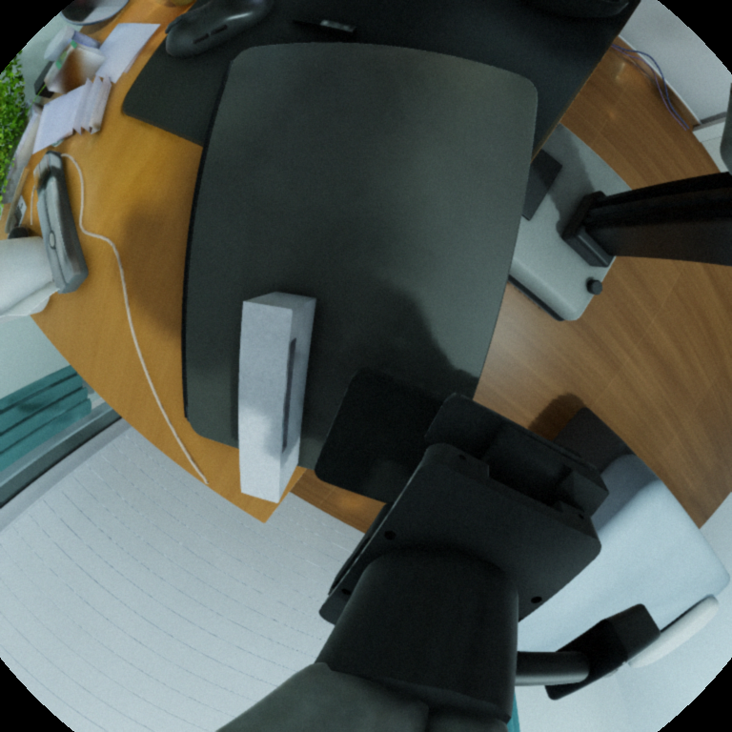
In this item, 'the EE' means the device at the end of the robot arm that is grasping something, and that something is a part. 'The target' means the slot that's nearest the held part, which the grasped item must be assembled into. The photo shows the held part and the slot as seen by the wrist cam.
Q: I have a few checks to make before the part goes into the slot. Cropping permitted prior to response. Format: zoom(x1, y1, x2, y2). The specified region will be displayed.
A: zoom(230, 300, 470, 540)
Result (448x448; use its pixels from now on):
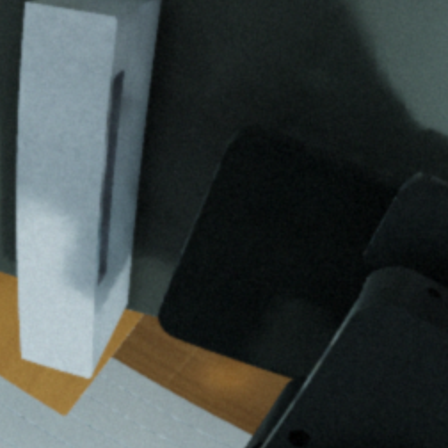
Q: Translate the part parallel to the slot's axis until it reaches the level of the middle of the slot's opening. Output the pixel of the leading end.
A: (91, 208)
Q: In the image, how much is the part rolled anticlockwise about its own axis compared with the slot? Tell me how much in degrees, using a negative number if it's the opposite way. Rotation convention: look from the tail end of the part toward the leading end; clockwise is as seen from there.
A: 0
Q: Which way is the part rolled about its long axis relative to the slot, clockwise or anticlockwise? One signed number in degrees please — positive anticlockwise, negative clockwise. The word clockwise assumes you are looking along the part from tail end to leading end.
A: 0
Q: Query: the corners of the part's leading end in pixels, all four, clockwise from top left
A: (234, 126), (230, 138), (153, 321), (159, 304)
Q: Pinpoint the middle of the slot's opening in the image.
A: (108, 185)
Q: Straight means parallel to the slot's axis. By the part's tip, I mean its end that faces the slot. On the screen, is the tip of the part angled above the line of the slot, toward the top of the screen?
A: Yes
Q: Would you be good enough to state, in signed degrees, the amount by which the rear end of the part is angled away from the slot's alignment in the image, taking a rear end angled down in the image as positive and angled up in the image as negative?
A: +10°
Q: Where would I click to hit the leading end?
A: (190, 231)
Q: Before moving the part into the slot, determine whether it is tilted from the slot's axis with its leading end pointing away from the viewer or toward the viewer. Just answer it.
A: Toward
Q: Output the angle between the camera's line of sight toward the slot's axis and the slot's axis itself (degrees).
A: 75
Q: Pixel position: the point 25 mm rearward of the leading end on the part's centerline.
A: (269, 261)
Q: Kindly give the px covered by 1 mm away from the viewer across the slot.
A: 0.8
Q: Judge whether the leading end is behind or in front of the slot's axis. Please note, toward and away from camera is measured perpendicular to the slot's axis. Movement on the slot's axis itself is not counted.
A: In front
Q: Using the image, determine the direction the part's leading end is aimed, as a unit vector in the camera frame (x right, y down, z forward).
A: [-0.92, -0.38, -0.07]
